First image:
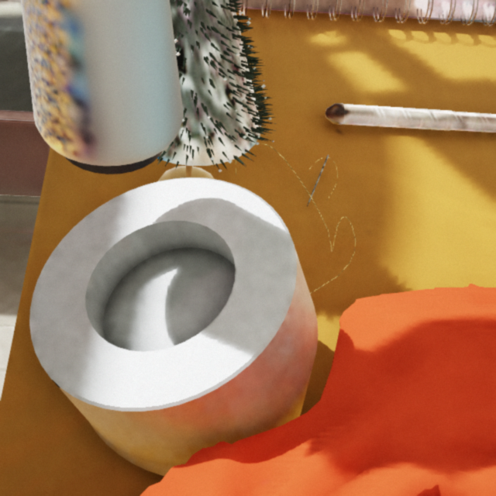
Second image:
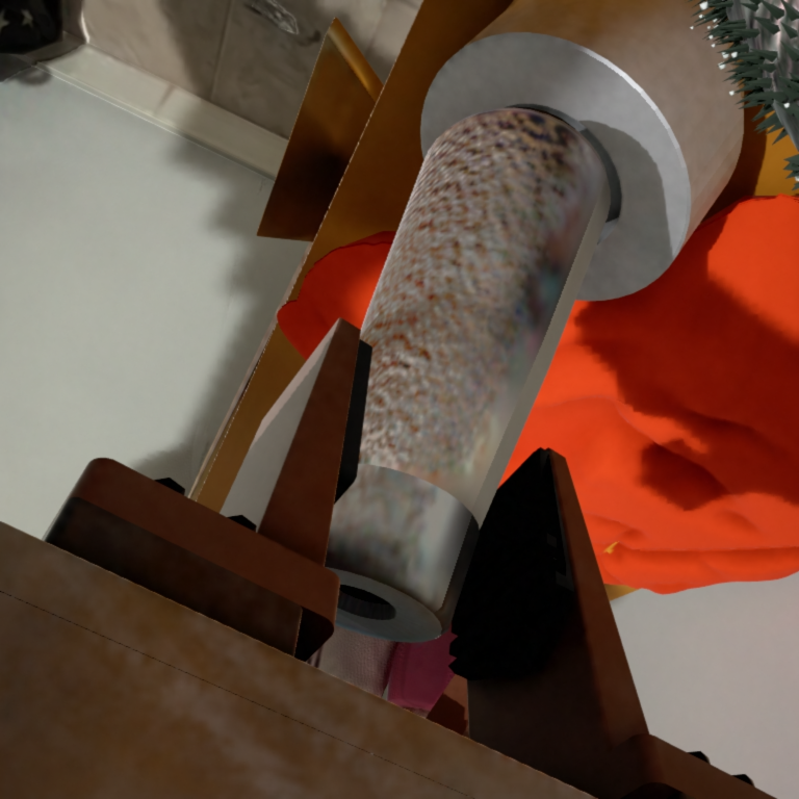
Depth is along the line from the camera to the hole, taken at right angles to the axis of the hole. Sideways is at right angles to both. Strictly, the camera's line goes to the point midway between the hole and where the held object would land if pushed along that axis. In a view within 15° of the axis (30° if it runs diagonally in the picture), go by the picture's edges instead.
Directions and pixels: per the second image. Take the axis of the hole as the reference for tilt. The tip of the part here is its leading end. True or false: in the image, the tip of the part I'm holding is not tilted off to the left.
False
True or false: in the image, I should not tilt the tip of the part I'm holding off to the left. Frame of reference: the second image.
True
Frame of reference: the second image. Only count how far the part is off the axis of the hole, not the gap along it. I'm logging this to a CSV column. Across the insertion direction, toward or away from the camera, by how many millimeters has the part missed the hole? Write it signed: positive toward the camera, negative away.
30.9
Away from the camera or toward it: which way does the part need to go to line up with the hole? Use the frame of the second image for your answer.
away
